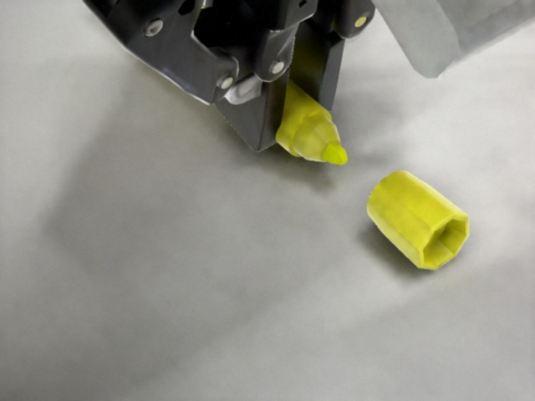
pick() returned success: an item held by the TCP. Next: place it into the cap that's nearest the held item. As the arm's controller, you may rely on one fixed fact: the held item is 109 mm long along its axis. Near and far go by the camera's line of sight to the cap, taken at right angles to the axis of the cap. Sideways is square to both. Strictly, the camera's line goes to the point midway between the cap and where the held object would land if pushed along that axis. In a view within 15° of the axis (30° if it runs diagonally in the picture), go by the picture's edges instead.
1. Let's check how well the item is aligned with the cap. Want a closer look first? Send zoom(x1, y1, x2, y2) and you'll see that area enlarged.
zoom(300, 60, 510, 270)
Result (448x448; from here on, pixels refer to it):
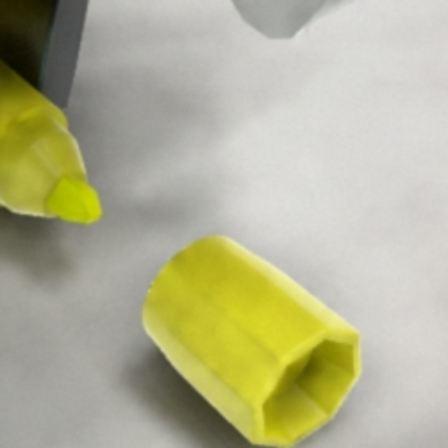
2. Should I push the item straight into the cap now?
Yes. It's lined up and straight, so push it straight in.
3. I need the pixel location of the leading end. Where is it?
[96, 221]
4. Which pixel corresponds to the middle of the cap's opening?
[189, 286]
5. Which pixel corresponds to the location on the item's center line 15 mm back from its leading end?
[24, 159]
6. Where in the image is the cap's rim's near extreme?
[166, 266]
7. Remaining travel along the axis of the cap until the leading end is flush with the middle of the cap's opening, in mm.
16.7 mm
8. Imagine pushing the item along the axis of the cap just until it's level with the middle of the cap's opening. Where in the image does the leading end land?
[178, 293]
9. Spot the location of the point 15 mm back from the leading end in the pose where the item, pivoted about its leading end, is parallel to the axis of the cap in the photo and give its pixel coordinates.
[26, 160]
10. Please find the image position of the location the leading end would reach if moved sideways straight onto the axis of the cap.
[108, 215]
